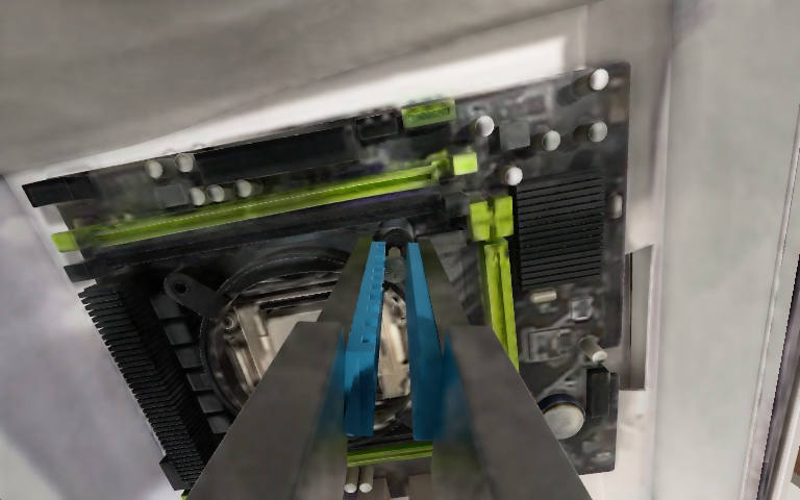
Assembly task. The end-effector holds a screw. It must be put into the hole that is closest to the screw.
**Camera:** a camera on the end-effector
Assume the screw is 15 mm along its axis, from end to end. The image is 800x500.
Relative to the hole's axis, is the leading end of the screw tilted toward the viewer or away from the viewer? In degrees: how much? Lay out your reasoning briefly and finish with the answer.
Leading end at (394, 252)
10 mm back along its center line: (394, 264)
If it were straight, that would be at (393, 262)
The difference has a component of 2.2 px away from the viewer
At about 3.07 px/mm, that's 2.2 / 3.07 = 0.7 mm
Its back end leans asin(0.7 / 10) = 4° that way, so its leading end points toward the viewer
=> Toward, 4 deg
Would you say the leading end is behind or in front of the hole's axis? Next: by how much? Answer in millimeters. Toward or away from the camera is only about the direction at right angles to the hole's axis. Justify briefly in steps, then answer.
Leading end at (394, 252), hole at (397, 249)
Gap along the axis ≈ 1.0 mm
Pushed straight in, it lands at (394, 251)
Its miss has a component of 1.6 px away from the viewer
Scale that way ≈ 2.8 px/mm
Offset = 1.6 / 2.8 = 0.6 mm
=> Behind, 0.6 mm
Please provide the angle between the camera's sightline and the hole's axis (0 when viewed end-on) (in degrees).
17 deg
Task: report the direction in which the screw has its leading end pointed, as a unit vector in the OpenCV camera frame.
[-0.01, -0.37, 0.93]
